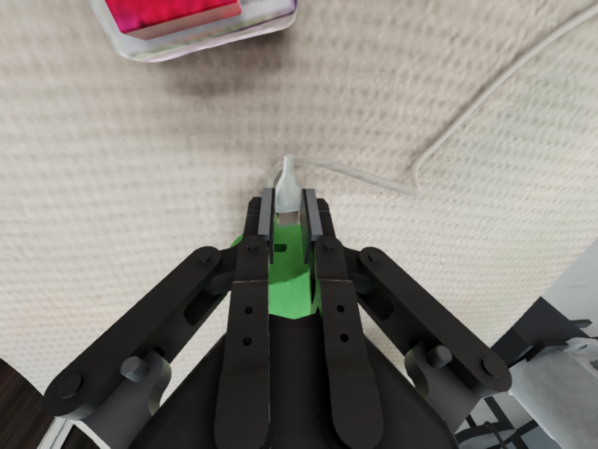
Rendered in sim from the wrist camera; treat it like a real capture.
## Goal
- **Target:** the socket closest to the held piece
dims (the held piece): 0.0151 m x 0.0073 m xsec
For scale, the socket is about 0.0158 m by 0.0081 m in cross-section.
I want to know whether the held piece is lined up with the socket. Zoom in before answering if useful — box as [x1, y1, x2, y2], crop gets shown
[190, 120, 330, 260]
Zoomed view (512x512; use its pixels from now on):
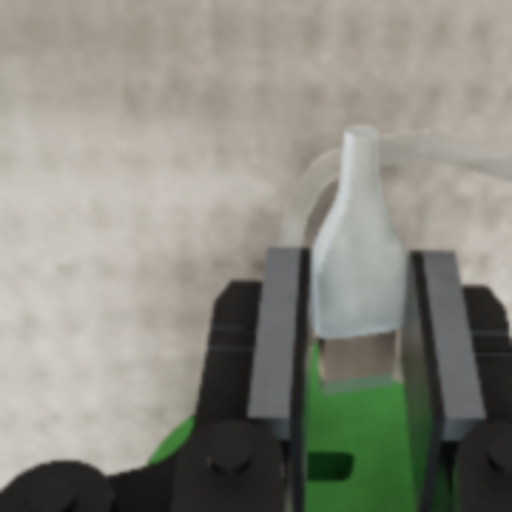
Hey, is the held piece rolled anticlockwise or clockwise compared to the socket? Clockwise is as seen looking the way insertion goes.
Anticlockwise
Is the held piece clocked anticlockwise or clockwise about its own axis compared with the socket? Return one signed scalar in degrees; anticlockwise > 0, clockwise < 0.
23.6
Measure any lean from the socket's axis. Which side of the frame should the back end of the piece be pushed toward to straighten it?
Left
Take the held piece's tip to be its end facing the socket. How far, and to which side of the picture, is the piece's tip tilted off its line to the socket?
5.9° to the left
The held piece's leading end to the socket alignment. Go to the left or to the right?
Left
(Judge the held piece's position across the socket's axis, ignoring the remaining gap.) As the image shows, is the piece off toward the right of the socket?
Yes
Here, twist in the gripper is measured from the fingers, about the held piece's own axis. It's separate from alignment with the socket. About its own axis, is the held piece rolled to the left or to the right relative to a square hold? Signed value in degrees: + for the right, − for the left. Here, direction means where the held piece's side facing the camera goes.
14.4
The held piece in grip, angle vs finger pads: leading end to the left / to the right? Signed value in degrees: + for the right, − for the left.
0.8
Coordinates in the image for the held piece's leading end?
(355, 386)
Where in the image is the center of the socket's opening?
(308, 466)
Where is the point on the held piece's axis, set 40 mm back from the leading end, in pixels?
(360, 157)
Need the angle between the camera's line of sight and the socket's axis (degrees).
50.9°
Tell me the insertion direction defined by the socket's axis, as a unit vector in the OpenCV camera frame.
[0.06, 0.82, 0.56]
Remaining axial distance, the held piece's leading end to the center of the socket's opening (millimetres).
14.8 mm
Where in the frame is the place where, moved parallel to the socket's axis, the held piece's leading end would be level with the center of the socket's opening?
(362, 454)
